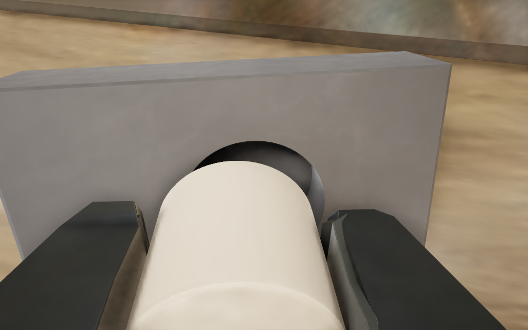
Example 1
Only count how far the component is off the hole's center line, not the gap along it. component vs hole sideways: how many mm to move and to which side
4.0 mm, right

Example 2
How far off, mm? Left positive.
4.0 mm

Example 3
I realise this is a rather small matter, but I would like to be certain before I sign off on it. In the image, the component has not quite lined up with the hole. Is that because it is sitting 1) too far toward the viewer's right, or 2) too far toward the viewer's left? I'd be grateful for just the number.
2

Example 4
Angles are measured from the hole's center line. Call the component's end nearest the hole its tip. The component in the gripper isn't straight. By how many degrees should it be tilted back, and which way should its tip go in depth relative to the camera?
5°, tip away from the camera

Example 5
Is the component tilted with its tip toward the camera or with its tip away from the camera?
It's tilted 5° with its tip toward the camera.

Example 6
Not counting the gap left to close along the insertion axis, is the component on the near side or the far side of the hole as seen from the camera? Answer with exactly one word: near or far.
near

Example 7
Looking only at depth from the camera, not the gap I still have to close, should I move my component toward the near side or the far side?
Toward the far side.

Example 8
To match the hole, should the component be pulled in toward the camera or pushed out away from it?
Pushed out
